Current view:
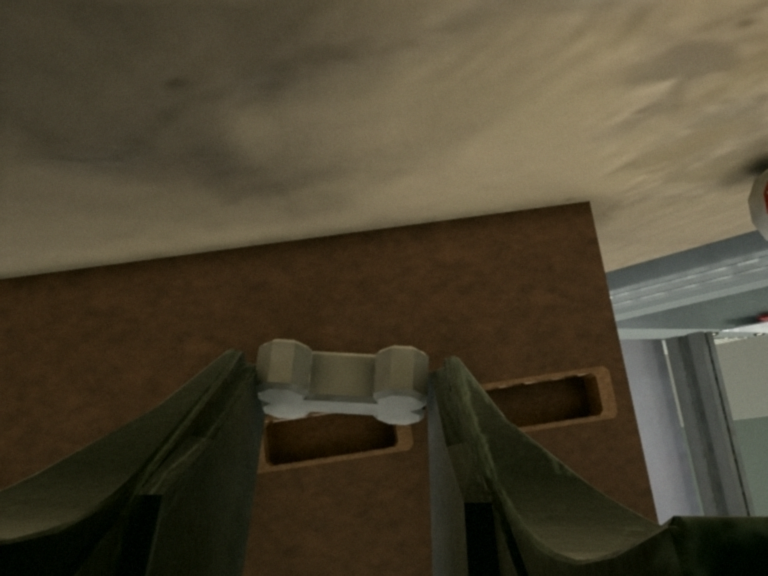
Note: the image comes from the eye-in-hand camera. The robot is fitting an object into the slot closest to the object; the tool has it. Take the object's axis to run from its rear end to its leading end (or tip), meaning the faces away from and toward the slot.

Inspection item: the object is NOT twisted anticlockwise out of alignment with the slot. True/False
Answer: True
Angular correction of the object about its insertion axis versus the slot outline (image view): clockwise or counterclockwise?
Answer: counterclockwise
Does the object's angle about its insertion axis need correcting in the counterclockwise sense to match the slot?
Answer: Yes.
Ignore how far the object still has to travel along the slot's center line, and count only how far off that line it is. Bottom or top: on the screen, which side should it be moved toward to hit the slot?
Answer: bottom
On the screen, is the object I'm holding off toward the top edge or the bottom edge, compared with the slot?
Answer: top
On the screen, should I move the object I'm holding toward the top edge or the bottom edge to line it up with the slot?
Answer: bottom
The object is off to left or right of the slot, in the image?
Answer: Right
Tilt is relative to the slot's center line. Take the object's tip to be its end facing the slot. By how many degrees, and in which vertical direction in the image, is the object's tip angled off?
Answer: 18° down
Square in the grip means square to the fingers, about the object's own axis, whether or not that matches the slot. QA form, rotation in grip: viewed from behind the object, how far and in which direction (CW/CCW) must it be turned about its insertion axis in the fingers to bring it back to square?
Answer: 2° CCW
